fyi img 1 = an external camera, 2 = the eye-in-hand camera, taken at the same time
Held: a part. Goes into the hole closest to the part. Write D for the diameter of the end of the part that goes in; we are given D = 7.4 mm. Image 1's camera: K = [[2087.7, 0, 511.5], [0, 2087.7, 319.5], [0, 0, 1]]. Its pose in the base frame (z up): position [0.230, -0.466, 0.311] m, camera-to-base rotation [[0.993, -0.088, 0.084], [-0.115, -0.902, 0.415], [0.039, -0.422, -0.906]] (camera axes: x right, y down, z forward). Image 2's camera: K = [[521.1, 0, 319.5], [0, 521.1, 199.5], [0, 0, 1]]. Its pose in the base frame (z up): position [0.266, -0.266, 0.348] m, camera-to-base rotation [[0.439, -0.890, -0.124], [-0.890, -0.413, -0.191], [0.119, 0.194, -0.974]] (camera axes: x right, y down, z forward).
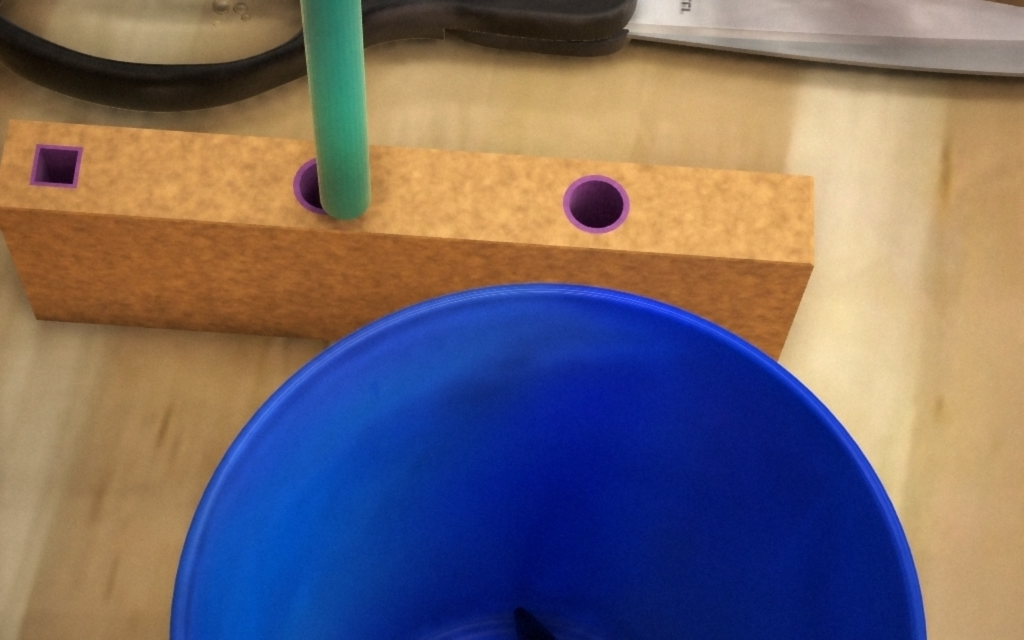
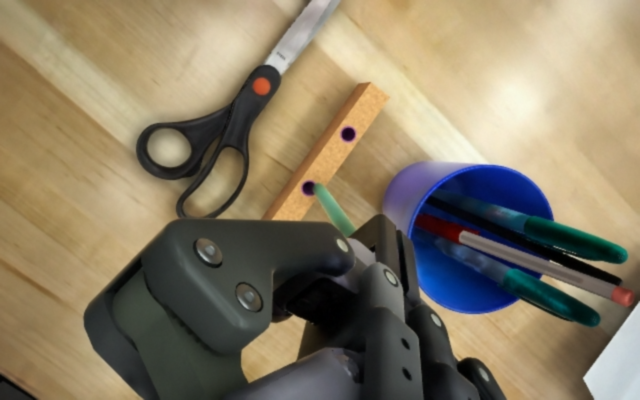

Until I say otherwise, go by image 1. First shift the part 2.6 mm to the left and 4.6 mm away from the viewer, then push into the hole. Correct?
Yes. It's already straight, so go ahead.
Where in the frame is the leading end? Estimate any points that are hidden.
(345, 202)
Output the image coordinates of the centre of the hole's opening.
(326, 185)
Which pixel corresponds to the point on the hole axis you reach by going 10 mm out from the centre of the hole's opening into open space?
(323, 151)
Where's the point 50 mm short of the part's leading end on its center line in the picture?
(332, 14)
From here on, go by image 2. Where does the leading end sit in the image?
(318, 188)
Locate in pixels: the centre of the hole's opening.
(309, 188)
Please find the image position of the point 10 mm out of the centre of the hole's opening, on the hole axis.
(310, 191)
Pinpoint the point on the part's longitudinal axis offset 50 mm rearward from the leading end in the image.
(330, 205)
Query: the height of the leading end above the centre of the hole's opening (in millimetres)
2.7 mm
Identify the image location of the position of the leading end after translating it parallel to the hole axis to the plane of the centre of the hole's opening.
(317, 187)
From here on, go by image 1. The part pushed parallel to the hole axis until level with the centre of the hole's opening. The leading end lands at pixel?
(346, 211)
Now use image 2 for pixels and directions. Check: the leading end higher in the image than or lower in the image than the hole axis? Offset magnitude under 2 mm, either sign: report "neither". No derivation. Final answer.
neither
